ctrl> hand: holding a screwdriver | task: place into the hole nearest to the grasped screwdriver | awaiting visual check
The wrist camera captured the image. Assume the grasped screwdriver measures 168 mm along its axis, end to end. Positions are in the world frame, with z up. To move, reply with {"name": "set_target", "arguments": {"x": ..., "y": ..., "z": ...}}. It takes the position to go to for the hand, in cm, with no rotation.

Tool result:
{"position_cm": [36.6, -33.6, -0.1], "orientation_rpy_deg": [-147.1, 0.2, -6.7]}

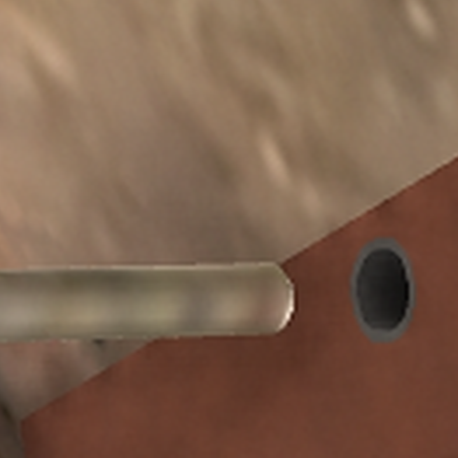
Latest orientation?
[-147.1, 0.2, -6.7]
